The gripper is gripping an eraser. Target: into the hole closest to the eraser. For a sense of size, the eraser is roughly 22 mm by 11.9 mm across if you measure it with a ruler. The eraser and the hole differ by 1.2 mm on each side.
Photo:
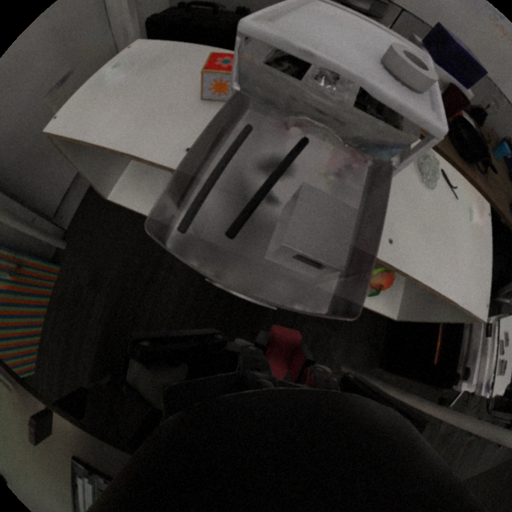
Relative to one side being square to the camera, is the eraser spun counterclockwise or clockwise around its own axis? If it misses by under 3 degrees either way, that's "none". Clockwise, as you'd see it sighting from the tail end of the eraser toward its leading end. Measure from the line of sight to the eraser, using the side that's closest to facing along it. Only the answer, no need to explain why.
Clockwise
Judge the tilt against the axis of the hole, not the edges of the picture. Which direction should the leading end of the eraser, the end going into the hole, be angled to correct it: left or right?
left
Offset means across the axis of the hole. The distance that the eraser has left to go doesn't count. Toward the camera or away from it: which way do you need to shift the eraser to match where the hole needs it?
Toward
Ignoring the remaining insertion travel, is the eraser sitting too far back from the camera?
Yes.
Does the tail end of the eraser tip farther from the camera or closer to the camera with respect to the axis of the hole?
Farther
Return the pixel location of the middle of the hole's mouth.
x=309, y=262
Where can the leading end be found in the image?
x=287, y=330
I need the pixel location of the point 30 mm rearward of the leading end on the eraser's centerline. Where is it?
x=273, y=362
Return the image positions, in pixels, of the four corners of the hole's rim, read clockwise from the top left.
x=291, y=257, x=298, y=253, x=329, y=267, x=320, y=269
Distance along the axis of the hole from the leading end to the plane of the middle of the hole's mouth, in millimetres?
50 mm
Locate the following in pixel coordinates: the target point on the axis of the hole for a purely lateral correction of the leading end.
x=287, y=330
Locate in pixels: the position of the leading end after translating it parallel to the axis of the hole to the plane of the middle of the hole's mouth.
x=309, y=265
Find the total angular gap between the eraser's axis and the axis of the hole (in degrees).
26 degrees
